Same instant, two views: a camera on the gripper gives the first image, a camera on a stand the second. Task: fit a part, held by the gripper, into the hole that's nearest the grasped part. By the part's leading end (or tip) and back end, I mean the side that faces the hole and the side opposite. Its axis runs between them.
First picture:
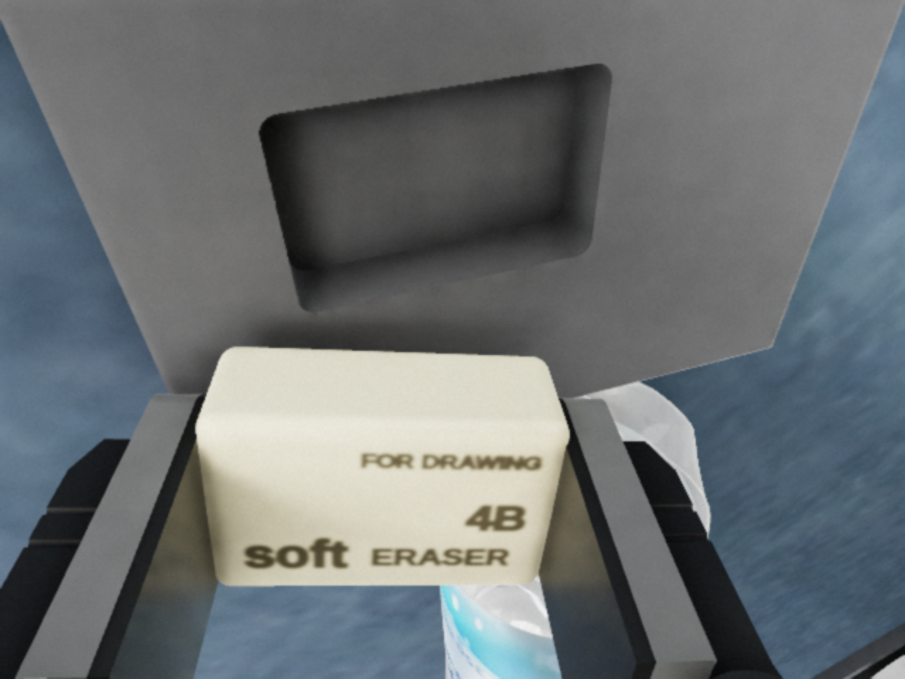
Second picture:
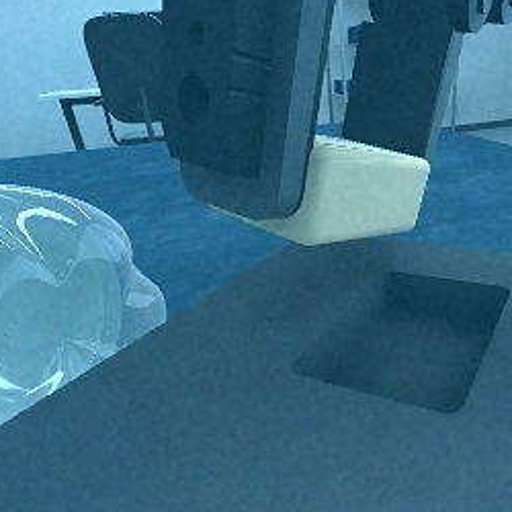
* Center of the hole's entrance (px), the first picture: (448, 195)
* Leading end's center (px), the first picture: (384, 427)
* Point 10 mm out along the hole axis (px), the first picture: (473, 239)
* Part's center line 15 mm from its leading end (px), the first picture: (384, 511)
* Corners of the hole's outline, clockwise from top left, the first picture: (254, 117), (614, 60), (590, 253), (301, 315)
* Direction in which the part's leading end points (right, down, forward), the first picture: [-0.08, -0.53, 0.84]
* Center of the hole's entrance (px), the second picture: (412, 324)
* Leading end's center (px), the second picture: (320, 221)
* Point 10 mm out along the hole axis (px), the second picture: (413, 272)
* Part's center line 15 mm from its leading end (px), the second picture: (333, 146)
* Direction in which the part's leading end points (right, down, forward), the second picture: [-0.20, 0.89, 0.41]
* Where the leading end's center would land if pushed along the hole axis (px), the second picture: (325, 275)
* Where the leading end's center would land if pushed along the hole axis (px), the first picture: (365, 365)
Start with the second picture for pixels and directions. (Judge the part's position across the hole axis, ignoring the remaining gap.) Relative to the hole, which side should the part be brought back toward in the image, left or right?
Right
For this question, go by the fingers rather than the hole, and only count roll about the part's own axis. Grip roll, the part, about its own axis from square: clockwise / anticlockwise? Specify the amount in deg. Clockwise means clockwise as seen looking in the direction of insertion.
Clockwise, 1°
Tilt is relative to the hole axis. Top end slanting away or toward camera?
away
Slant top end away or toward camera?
toward
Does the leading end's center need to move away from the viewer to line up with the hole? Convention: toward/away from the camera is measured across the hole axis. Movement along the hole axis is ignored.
No
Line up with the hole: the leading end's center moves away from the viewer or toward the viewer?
Toward
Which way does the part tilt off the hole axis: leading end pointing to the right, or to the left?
Left
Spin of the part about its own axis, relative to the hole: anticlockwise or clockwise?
Clockwise
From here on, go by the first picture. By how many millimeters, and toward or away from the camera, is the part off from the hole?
22 mm away from the camera.
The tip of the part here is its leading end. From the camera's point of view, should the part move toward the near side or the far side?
Toward the near side.
